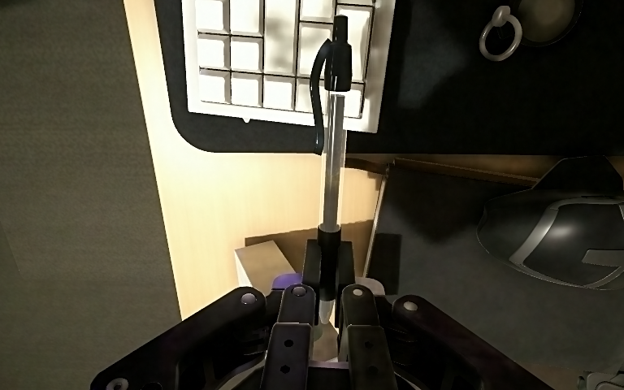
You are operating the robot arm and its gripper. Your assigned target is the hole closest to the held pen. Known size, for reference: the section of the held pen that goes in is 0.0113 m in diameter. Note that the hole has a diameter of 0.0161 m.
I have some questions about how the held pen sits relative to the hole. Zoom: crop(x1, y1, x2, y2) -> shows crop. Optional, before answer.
crop(260, 230, 390, 360)
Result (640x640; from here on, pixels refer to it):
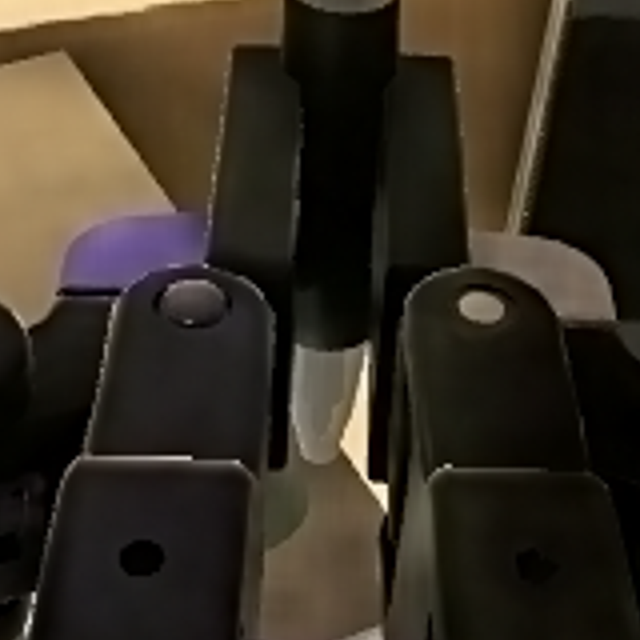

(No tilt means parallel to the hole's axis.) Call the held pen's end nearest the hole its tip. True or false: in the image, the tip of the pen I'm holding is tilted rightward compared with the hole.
False

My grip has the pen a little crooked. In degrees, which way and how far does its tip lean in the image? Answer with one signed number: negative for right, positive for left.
4°

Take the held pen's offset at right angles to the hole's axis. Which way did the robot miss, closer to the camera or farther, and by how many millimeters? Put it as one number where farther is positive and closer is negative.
-2.9 mm

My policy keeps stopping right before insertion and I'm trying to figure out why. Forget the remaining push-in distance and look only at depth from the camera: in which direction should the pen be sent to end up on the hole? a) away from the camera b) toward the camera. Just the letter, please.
a
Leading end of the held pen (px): [319, 452]
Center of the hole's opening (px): [234, 500]
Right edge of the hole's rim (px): [309, 497]
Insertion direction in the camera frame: [0.04, 0.92, 0.40]

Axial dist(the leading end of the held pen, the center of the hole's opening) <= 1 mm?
No
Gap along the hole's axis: 8.7 mm
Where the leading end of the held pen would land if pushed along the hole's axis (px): [321, 516]
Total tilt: 4°
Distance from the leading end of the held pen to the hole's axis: 9.7 mm
